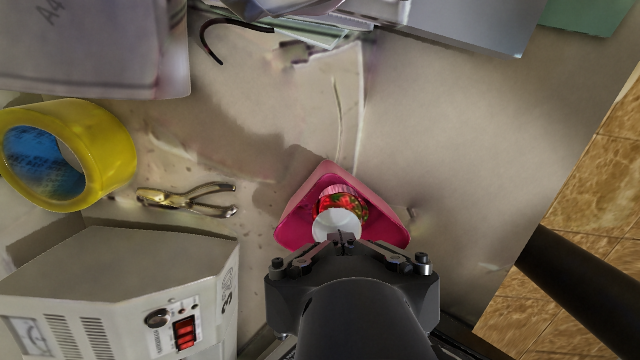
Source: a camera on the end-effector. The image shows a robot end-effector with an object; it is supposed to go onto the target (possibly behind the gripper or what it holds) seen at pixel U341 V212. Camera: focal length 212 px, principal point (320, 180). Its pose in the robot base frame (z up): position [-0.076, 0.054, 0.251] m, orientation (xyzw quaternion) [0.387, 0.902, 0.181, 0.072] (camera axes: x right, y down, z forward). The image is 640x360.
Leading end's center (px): (336, 230)
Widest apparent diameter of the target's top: 44 px
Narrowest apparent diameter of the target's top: 38 px
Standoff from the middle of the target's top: 30 mm
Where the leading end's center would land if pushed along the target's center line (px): (334, 215)

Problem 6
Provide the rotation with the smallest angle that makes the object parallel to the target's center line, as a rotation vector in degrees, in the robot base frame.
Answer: [-7, 4, 0]

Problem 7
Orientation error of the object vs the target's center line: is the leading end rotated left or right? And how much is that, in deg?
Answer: 0°

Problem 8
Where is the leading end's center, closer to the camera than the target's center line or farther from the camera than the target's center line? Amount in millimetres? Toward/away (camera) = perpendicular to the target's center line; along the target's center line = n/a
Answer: Farther, 2 mm

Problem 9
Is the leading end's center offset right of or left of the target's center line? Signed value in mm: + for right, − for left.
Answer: -8

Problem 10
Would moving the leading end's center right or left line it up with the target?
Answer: Right

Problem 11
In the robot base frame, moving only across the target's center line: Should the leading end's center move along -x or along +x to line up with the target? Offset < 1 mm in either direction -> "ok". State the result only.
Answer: -x

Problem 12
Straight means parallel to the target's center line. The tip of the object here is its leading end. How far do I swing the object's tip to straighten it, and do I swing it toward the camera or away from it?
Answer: 8°, toward the camera

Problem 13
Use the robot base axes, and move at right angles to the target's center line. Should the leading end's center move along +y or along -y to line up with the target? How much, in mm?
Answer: +y, 3 mm
